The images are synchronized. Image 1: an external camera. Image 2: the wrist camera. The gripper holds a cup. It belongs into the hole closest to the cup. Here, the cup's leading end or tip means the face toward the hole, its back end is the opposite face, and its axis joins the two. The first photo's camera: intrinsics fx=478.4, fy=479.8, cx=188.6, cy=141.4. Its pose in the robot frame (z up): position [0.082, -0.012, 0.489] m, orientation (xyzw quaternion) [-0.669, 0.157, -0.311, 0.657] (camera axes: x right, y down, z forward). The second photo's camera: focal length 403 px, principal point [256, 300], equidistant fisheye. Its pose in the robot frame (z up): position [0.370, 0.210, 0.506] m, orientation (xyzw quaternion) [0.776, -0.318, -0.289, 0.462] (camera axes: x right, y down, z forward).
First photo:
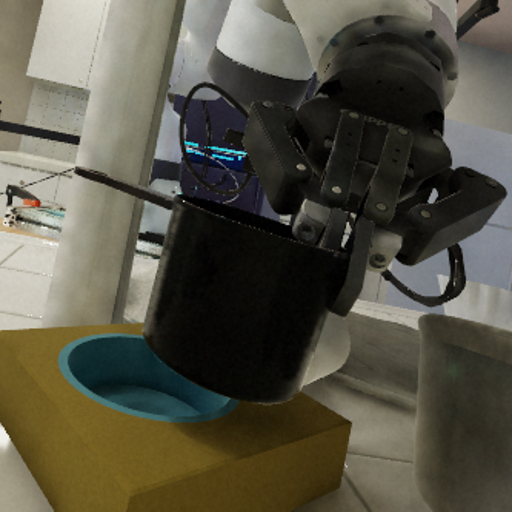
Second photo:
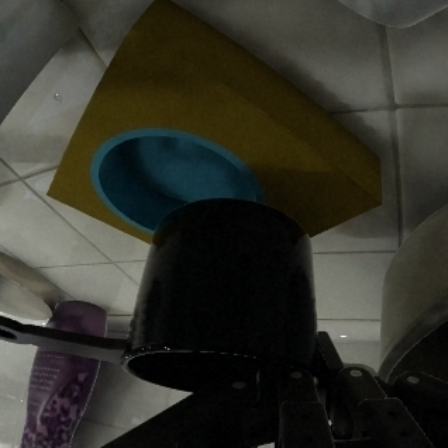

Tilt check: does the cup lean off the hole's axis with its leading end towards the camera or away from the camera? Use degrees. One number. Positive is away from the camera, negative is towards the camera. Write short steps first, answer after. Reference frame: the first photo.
If it were straight, the cup would be seen about 70° from end-on
It's seen about 70° from end-on
Its back end leans 70 - 70 = 0°
Answer: 0

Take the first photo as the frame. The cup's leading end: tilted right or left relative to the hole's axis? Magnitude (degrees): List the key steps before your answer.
Leading end at [218, 359]
50 mm back along its center line: [252, 247]
If it were straight, that would be at [242, 243]
The difference has a component of 11.1 px right
At about 2.33 px/mm, that's 11.1 / 2.33 = 4.8 mm
Its back end leans asin(4.8 / 50) = 6° that way, so its leading end points left
Answer: 6° left

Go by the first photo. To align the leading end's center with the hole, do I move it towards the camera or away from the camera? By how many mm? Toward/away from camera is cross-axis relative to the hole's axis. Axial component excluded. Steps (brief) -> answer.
The first photo: leading end at [218, 359], hole at [150, 370]
The second photo: leading end at [233, 243], hole at [175, 195]
Let g be the gap along the axis, d the offset away from the first photo's camera, and s the offset to the right in the first photo
s ≈ 28.3 mm
In the first photo it looks 9.8 mm out along the axis: 0.92 g + 0.38 d - 0.02 s = 9.8
In the second photo it looks 12.2 mm out along the axis: 0.81 g - 0.52 d - 0.27 s = 12.2
Solving: g = 16.4 mm, d = -12.5 mm
Answer: 12.5 mm away
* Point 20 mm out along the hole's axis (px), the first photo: [159, 326]
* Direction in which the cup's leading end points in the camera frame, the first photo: [-0.30, 0.95, -0.04]
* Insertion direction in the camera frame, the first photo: [-0.21, 0.98, -0.06]
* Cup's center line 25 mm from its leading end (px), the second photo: [227, 293]
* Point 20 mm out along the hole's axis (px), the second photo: [163, 231]
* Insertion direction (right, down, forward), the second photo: [0.15, -0.90, 0.41]
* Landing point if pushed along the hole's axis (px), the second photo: [239, 214]
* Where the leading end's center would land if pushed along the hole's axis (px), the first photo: [210, 398]

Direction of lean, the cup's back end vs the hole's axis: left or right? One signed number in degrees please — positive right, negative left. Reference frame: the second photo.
5

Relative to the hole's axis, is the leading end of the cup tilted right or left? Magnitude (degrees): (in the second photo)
5° left
